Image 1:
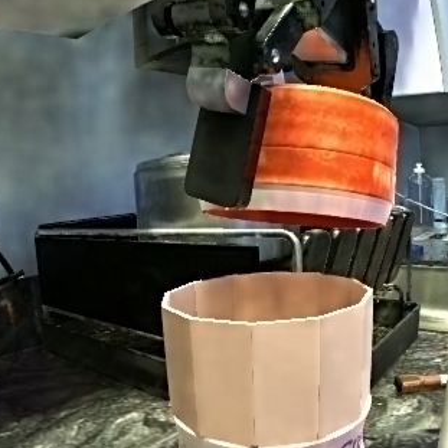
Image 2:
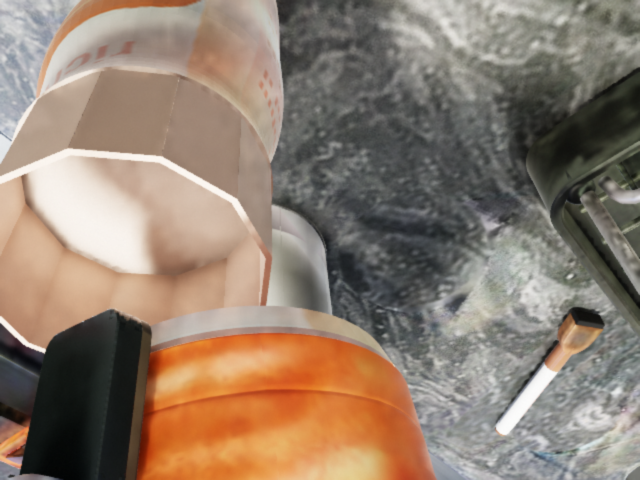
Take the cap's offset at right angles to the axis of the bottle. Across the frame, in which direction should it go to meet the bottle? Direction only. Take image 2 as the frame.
left

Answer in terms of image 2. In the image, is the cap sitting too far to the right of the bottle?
Yes

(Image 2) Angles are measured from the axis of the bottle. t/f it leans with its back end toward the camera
false

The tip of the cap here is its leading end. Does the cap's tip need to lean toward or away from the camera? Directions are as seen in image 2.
It needs to lean away from the camera.

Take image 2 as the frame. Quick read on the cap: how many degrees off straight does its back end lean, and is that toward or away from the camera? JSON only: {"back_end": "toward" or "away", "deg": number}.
{"back_end": "away", "deg": 8}

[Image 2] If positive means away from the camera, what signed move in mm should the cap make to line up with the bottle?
-12.3 mm

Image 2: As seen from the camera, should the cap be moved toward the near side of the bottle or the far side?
near

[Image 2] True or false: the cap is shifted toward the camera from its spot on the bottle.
False

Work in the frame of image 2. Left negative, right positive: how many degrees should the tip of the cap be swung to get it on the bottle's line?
8°

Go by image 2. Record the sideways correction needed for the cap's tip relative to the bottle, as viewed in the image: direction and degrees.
Right, 8°

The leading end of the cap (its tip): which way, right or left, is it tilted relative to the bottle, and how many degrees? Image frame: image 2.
Left, 8°
